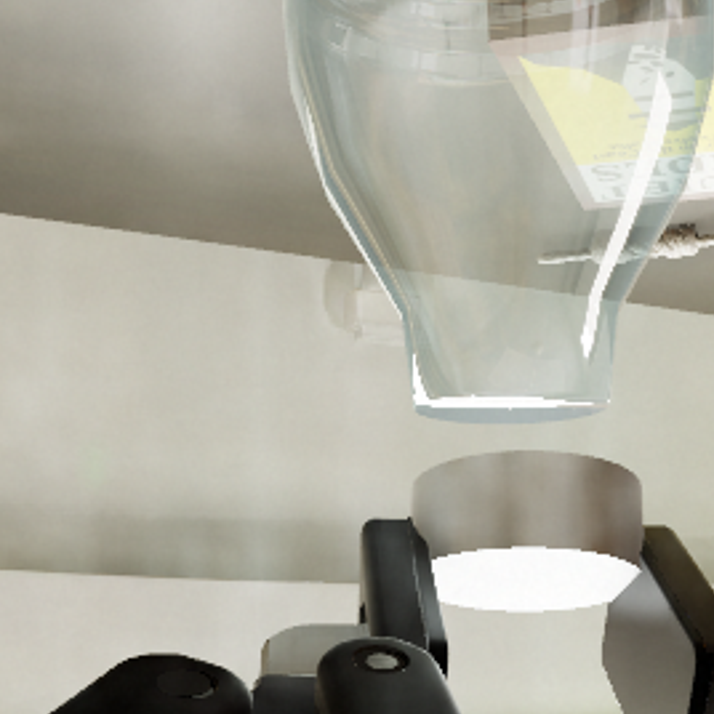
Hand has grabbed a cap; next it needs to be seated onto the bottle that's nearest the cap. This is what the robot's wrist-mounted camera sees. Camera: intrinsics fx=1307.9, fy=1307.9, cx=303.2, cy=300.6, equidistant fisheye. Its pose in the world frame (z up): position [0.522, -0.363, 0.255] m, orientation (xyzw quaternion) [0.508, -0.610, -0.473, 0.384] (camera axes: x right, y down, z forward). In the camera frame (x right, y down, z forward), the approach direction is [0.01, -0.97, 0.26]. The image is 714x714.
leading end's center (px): [526, 491]
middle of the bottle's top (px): [512, 408]
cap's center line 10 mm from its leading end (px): [526, 566]
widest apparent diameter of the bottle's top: 199 px
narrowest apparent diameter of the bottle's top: 36 px
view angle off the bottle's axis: 79.7 deg
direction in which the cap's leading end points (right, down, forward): [0.06, -0.89, 0.46]
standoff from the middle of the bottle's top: 1.0 cm
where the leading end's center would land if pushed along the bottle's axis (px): [525, 413]
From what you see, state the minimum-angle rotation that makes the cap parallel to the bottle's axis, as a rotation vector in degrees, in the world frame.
[1, -13, 0]
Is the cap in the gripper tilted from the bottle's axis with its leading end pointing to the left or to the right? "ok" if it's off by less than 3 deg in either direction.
ok
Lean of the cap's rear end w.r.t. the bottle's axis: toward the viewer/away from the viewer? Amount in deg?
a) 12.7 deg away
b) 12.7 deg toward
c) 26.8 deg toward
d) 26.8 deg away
b
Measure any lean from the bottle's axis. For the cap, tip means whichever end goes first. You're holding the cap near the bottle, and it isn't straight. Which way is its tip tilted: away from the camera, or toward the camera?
away
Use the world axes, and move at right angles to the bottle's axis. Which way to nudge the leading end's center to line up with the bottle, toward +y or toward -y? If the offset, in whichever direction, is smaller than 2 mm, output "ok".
ok
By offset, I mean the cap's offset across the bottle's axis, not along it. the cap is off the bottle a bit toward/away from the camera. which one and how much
away, 4 mm
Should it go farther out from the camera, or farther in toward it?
Farther in toward the camera, 4 mm.
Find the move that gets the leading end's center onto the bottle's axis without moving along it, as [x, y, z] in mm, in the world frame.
[4.0, 1.5, 0.0]
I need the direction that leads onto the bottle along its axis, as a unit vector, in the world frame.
[0.00, 0.00, -1.00]
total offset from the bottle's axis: 0.4 cm
